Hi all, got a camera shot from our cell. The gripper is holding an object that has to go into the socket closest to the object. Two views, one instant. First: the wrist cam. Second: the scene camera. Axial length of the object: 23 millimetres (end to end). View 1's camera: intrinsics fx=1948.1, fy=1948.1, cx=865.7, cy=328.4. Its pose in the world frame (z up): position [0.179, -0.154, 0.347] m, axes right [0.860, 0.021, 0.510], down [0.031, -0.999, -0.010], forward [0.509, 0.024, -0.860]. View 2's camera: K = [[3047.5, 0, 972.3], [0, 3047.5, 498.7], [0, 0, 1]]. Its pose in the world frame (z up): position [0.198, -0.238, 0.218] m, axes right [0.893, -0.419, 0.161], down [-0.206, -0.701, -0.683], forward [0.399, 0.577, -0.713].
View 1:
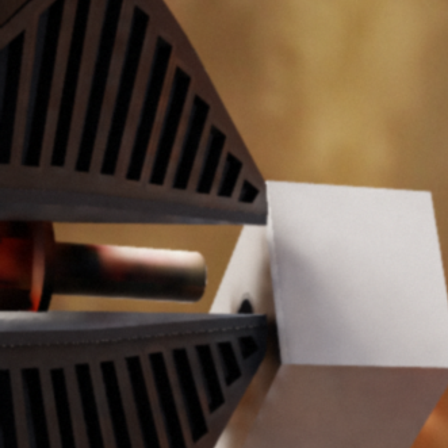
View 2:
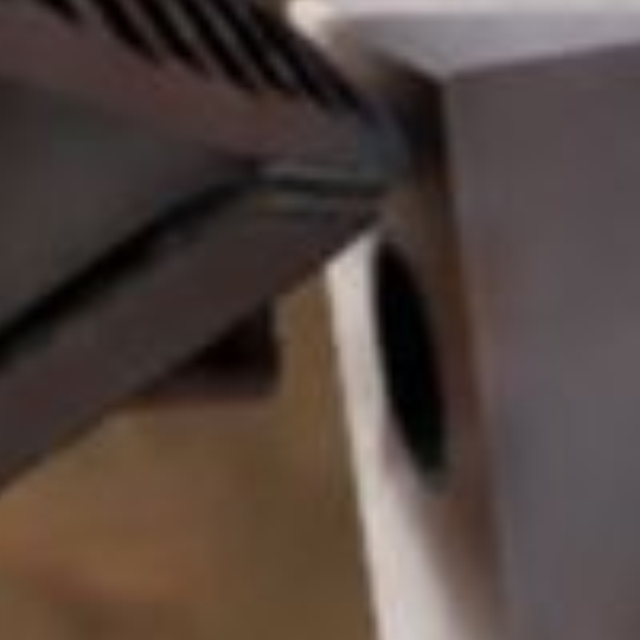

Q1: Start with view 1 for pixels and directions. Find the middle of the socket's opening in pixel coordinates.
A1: [243, 342]

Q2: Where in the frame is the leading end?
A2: [200, 277]

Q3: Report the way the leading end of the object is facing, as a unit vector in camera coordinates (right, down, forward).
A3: [0.78, 0.03, 0.62]

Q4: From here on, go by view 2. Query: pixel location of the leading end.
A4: [265, 339]

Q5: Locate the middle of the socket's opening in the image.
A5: [407, 360]

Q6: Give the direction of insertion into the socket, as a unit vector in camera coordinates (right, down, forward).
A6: [0.89, -0.21, 0.40]

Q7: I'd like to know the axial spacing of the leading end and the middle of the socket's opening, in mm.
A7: 3.9

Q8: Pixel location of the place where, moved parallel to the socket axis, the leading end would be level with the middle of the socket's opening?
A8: [354, 322]

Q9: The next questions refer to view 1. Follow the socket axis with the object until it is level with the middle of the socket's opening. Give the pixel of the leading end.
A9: [236, 279]

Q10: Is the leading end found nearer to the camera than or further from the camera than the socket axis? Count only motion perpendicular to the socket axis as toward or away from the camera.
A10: Further

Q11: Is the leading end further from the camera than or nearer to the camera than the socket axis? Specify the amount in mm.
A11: 4.6 mm further

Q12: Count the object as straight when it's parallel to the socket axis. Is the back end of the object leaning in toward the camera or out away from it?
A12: toward

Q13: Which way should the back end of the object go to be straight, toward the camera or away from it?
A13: Away from the camera, by 8°.

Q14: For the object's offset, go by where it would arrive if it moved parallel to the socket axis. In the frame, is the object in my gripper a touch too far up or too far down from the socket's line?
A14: up

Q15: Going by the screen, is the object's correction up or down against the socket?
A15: The correction is down on the screen.
